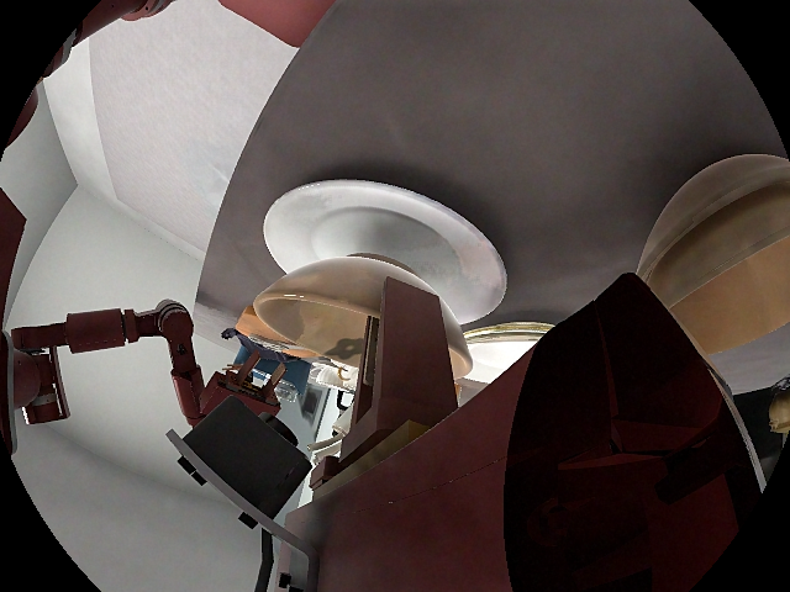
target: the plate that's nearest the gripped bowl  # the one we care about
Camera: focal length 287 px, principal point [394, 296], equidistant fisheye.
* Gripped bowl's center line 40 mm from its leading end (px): [362, 336]
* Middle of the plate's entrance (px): [378, 277]
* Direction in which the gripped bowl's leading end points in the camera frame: [0.24, -0.87, 0.42]
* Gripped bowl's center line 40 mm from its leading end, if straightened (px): [362, 336]
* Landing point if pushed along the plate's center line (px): [383, 268]
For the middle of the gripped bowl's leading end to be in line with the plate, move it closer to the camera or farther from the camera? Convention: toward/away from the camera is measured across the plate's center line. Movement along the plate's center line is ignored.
Farther
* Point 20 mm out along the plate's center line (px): [370, 302]
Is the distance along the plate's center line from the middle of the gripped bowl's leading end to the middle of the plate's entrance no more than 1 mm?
No
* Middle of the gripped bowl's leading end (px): [380, 279]
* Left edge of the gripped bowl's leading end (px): [337, 266]
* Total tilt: 0°
